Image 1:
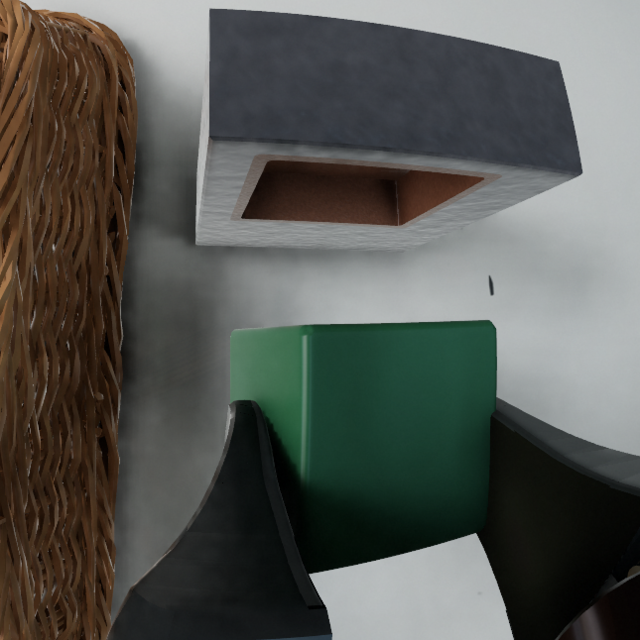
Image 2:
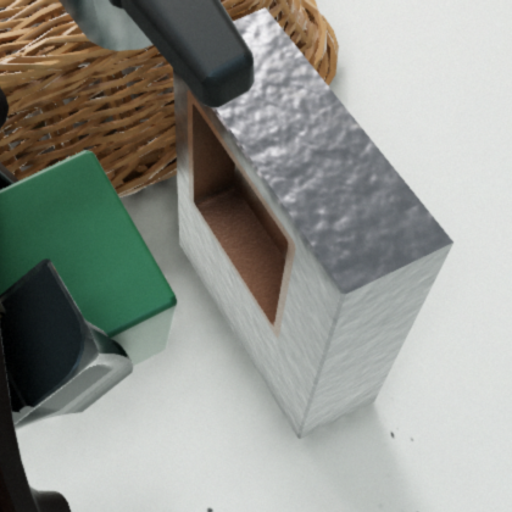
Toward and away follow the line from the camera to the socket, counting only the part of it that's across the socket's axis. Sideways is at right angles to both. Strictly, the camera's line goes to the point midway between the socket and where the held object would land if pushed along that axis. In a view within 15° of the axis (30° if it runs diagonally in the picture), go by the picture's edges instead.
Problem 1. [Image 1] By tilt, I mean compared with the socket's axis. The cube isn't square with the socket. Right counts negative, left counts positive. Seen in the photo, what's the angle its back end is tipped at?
-2°

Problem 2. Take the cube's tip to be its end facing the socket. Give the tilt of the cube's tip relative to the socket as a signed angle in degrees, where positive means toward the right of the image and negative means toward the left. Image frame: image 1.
-2°

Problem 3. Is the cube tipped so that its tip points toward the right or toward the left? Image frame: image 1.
Its tip points toward the left.

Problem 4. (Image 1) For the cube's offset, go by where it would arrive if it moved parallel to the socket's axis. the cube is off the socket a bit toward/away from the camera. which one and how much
toward, 5.2 mm
